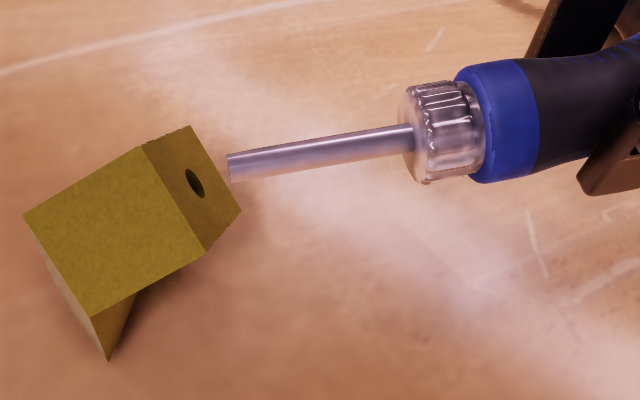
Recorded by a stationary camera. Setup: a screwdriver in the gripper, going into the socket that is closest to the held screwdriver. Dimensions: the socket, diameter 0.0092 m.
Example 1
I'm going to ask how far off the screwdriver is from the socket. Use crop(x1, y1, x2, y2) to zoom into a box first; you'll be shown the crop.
crop(170, 50, 350, 230)
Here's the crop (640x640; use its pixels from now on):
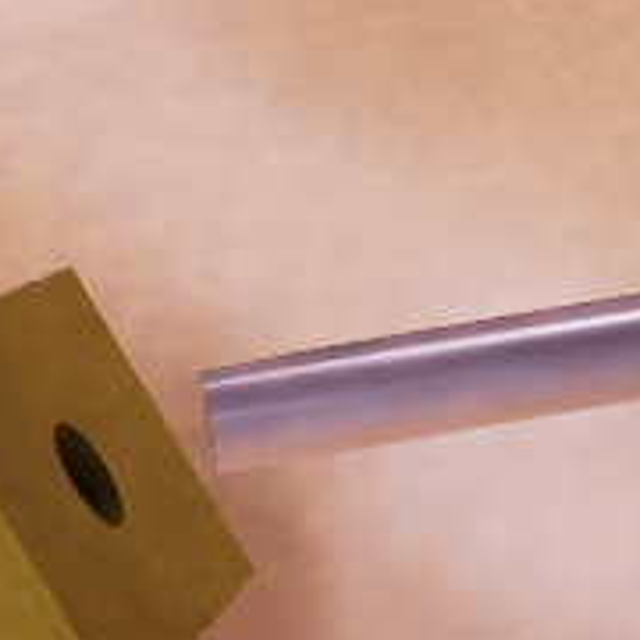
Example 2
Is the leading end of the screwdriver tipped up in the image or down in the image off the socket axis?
Up
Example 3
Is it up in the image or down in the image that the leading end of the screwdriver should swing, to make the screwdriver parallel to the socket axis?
Down
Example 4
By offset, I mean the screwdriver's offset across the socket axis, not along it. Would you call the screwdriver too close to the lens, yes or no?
Yes
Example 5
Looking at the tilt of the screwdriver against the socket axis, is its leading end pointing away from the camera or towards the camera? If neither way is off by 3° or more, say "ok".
Towards
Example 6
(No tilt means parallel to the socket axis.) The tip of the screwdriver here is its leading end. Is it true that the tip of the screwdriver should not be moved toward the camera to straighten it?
Yes
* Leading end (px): (207, 422)
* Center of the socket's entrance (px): (89, 474)
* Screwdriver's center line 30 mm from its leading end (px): (592, 354)
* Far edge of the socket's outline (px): (105, 464)
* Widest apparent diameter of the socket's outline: 120 px
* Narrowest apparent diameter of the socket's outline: 38 px
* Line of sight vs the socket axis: 71°
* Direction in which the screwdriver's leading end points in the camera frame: [-0.97, 0.18, -0.16]
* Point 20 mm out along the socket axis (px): (308, 348)
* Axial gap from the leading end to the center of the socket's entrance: 11.1 mm
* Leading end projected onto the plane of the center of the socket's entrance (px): (85, 491)
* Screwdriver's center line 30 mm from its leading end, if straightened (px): (551, 225)
